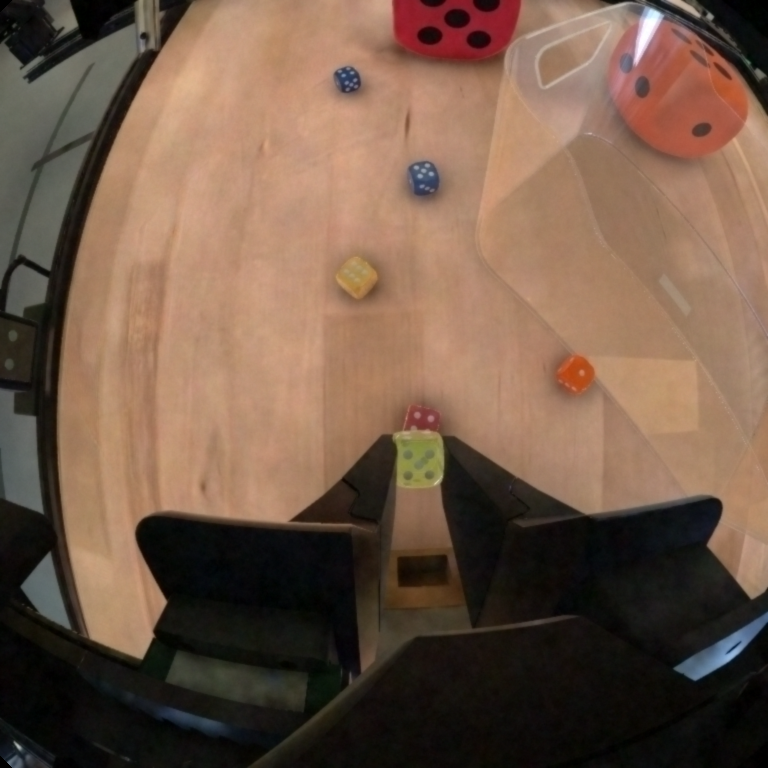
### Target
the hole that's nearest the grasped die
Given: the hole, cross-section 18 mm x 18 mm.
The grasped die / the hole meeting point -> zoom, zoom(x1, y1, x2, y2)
zoom(240, 360, 530, 650)
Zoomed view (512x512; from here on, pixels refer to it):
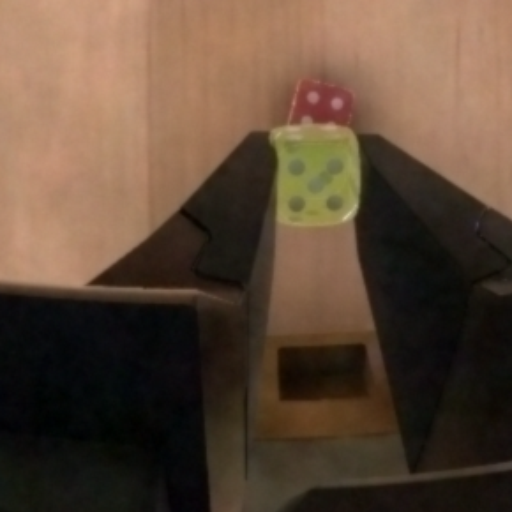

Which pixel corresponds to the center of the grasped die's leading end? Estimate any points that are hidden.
(312, 212)

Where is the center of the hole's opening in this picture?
(324, 370)

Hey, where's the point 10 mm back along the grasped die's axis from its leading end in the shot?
(312, 155)

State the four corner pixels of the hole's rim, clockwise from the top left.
(277, 347), (365, 342), (377, 396), (278, 401)

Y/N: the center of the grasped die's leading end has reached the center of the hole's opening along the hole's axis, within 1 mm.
no

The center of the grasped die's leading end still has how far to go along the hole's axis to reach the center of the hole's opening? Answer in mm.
35.1 mm

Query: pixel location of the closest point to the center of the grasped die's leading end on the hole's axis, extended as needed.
(325, 206)

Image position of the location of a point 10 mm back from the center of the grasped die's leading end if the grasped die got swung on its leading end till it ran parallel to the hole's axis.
(311, 156)

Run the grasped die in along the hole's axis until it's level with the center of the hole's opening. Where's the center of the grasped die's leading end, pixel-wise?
(312, 378)

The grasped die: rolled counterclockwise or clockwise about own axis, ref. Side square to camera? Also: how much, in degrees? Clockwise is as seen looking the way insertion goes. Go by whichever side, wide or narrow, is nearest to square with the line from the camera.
5° counterclockwise

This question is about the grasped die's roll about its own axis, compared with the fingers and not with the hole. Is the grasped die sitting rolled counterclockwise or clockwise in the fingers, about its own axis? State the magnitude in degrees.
1° clockwise

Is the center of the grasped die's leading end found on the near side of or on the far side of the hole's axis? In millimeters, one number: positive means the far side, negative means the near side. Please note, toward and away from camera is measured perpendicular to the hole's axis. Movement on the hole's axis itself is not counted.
-2.5

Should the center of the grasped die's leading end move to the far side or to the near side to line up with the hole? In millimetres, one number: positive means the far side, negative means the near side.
+2.5

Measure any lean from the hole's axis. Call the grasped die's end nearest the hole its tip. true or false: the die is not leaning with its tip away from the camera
true

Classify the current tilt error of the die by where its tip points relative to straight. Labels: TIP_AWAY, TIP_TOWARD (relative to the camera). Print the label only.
TIP_TOWARD
